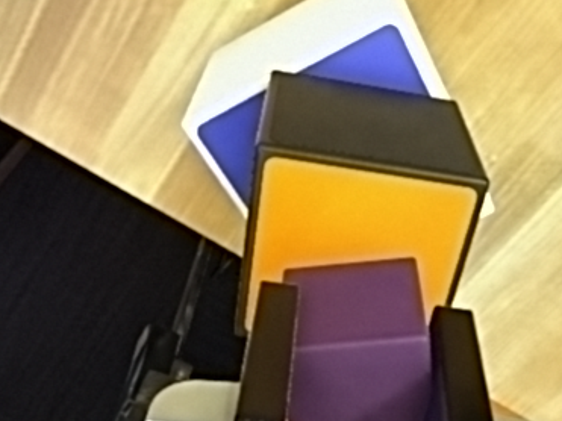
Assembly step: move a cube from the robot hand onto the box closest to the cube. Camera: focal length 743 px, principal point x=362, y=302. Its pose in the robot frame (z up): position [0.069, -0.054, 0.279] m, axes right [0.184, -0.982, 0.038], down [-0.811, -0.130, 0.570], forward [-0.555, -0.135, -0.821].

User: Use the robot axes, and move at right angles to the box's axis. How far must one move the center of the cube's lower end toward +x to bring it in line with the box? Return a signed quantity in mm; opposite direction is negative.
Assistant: -10

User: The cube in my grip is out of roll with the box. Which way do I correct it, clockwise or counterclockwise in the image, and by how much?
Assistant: Clockwise, by 16°.

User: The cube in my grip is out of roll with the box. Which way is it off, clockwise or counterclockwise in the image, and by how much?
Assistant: Counterclockwise, by 16°.

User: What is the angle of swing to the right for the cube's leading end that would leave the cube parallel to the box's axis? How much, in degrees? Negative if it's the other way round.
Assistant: -1

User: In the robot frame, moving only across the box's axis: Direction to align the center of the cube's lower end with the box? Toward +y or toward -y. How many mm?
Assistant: 3 mm -y

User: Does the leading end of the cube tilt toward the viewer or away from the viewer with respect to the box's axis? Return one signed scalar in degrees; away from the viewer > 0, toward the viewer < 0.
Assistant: 0

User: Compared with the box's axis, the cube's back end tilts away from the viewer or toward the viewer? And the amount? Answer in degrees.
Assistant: 0°

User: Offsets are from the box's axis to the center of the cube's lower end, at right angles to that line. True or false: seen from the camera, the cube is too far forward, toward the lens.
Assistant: True

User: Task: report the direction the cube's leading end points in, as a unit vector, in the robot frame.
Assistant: [0.01, -0.02, -1.00]

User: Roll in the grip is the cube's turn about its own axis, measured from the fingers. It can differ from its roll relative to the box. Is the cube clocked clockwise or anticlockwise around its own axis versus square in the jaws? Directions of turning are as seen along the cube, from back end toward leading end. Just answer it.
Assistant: Anticlockwise

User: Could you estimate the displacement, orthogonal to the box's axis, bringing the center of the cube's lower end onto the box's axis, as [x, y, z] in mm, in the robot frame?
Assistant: [-10.2, -2.8, 0.0]

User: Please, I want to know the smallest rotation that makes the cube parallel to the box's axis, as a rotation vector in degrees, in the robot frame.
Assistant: [1, 0, 0]
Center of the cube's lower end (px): x=356, y=314
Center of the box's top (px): x=355, y=264
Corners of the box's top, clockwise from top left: x=255, y=143, x=492, y=181, x=436, y=363, x=233, y=338
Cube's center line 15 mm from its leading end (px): x=357, y=363
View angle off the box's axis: 32°
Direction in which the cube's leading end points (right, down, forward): [-0.02, -0.57, 0.82]
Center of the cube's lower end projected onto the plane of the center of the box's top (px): x=351, y=226
